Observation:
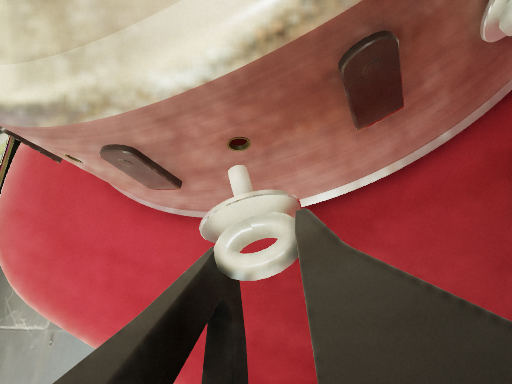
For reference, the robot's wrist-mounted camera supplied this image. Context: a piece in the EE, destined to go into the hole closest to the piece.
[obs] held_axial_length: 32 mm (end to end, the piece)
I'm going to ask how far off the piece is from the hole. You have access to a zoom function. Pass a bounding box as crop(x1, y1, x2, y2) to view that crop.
crop(110, 20, 360, 270)
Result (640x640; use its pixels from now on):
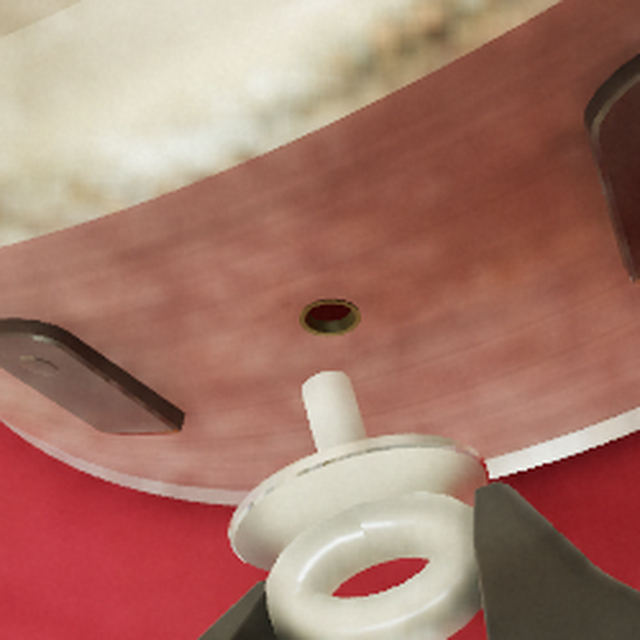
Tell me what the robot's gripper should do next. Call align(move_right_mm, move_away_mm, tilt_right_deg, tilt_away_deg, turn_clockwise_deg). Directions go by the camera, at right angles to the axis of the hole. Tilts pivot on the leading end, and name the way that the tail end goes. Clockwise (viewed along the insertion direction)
align(0.9, 8.0, -11, 4, 0)
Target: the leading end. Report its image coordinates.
(325, 386)
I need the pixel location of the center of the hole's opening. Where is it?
(330, 319)
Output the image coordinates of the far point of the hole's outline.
(330, 333)
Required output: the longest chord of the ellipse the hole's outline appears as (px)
49 px
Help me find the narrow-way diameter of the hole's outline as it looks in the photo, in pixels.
28 px
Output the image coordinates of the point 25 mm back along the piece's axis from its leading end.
(384, 592)
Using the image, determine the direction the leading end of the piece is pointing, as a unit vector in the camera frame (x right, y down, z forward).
[-0.26, -0.84, 0.48]
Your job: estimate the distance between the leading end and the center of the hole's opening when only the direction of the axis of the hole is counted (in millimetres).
14.5 mm
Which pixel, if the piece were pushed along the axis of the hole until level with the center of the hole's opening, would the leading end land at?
(320, 281)
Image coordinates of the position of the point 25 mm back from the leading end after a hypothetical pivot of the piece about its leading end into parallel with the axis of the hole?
(336, 604)
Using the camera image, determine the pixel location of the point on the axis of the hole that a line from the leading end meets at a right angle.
(335, 419)
